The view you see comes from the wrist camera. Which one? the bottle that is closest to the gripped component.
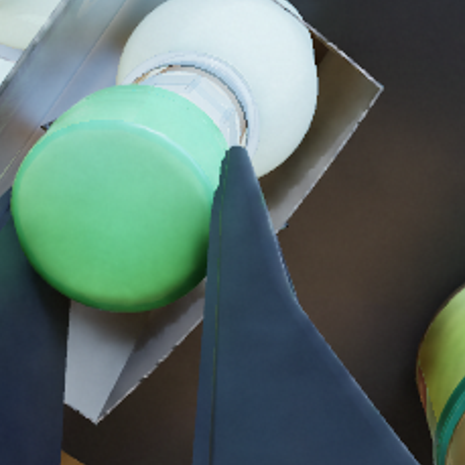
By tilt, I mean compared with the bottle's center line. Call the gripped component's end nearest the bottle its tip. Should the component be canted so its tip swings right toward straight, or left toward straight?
Right

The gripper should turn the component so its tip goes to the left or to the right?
So the tip goes to the right.

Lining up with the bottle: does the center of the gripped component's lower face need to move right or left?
Right

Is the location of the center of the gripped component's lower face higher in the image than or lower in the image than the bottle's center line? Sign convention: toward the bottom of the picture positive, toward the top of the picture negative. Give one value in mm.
1.1

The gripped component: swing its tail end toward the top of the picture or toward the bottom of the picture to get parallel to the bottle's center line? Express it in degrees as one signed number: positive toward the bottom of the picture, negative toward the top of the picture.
-5

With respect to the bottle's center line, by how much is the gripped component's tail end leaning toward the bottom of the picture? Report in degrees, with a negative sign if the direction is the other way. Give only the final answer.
5

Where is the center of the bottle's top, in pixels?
[164, 147]

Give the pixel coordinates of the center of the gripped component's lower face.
[138, 176]

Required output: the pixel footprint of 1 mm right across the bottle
6.6

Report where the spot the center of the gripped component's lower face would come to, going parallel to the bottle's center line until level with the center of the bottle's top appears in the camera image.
[157, 154]

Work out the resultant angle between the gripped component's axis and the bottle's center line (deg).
5
